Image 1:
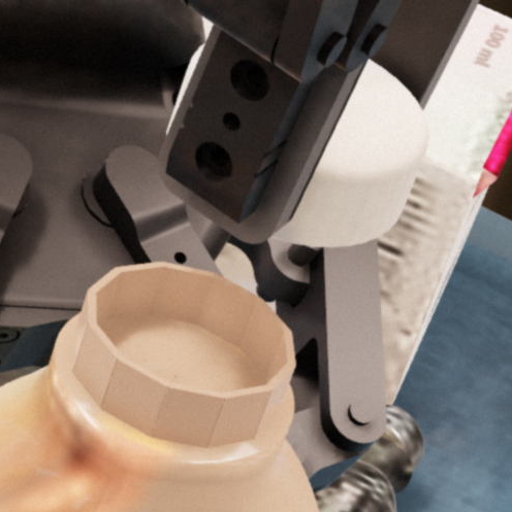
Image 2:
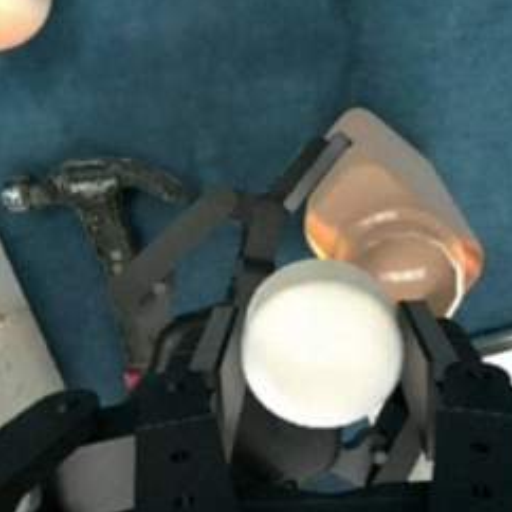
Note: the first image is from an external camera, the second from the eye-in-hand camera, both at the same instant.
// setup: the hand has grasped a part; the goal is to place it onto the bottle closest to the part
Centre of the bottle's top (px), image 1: [192, 327]
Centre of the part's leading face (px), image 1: [284, 170]
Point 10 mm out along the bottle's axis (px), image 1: [210, 278]
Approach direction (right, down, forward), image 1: [-0.32, 0.78, 0.53]
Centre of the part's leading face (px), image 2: [320, 328]
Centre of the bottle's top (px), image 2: [403, 286]
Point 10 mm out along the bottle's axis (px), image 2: [406, 302]
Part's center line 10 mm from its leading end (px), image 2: [321, 347]
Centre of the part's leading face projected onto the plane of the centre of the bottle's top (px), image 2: [323, 295]
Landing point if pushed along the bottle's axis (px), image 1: [250, 264]
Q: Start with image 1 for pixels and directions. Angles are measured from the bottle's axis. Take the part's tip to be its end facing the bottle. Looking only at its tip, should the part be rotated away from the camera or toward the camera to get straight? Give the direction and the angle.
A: Toward the camera, 3.2°
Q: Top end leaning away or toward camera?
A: toward
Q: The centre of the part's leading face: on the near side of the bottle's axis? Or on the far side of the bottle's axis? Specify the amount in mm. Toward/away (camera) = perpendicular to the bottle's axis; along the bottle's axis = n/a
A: 24 mm to the far side
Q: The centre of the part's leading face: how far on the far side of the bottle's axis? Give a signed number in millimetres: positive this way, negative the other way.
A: 24
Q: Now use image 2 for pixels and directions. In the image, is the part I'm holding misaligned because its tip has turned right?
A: No
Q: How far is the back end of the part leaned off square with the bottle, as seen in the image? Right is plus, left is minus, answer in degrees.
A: 3.1°
